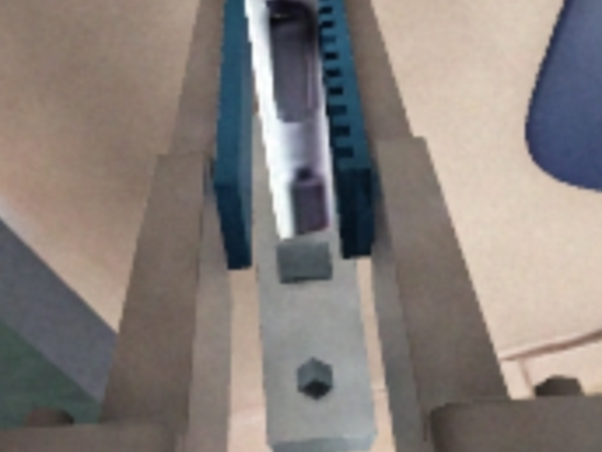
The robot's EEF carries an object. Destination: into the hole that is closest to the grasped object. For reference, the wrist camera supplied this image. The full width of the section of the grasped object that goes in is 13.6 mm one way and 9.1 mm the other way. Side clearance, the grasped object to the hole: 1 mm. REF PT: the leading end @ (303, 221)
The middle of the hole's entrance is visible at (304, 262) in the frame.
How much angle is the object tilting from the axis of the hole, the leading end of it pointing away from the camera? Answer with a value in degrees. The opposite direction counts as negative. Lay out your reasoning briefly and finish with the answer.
If it were straight, the object would be seen about 21° from end-on
It's seen about 28° from end-on
Its back end leans 28 - 21 = 7° farther from the camera, so its leading end points closer to the camera
Answer: -7
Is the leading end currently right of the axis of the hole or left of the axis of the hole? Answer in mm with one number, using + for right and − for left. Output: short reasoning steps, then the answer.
Leading end at (303, 221), hole at (304, 262)
Gap along the axis ≈ 31.2 mm
Pushed straight in, it lands at (306, 260)
Its miss has a component of 2.6 px right
Scale that way ≈ 3.5 px/mm
Offset = 2.6 / 3.5 = 0.7 mm
Answer: 0.7
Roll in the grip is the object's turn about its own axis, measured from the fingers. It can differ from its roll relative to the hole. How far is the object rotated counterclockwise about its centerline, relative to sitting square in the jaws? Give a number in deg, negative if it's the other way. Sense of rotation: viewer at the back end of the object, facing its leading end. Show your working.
Across its leading end, its midline runs from (277, 225) to (329, 216)
Square in the fingers, that would run from (277, 222) to (330, 219)
So it's rolled about 7° counterclockwise
Answer: 7
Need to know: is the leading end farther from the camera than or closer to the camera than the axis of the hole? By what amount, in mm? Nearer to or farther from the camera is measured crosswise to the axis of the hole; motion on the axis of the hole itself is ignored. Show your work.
Leading end at (303, 221), hole at (304, 262)
Gap along the axis ≈ 31.2 mm
Pushed straight in, it lands at (306, 260)
Its miss has a component of 2.5 px farther from the camera
Scale that way ≈ 3.41 px/mm
Offset = 2.5 / 3.41 = 0.7 mm
Answer: Farther, 0.7 mm
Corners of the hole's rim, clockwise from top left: (275, 246), (329, 241), (333, 279), (278, 284)
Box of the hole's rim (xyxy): [275, 241, 333, 284]
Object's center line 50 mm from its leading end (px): (294, 102)
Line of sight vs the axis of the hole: 18°
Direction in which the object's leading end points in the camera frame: [0.06, 0.59, 0.80]
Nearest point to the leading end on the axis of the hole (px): (300, 224)
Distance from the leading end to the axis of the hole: 1.0 mm
